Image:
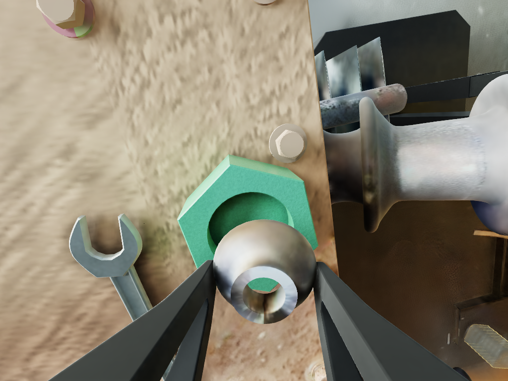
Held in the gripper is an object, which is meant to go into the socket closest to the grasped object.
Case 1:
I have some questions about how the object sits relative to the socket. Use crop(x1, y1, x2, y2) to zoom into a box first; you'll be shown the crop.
crop(130, 140, 290, 300)
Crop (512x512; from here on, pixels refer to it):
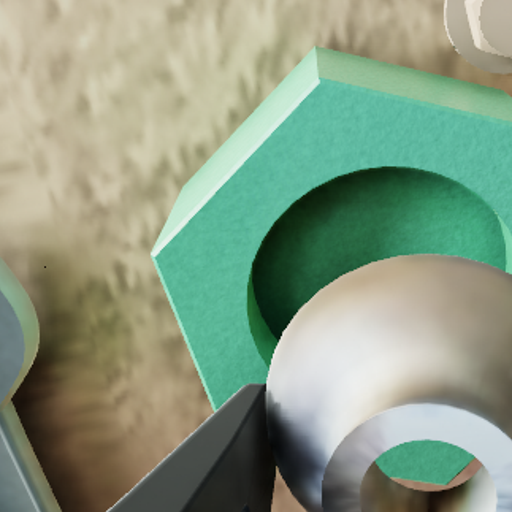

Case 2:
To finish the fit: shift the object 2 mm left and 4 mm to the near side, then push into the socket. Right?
Not yet. Swing the object's tail end 9° right and 3° to the far side, pivoting on its leading end. Then make that move, and slide it straight in.
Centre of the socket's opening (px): [388, 300]
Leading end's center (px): [429, 397]
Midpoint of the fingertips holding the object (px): [429, 422]
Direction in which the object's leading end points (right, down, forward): [0.05, -0.26, 0.96]
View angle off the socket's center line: 26°
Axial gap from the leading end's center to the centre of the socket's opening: 24 mm
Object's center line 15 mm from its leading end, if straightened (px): [448, 469]
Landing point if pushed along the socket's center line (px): [407, 316]
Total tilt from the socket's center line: 9°
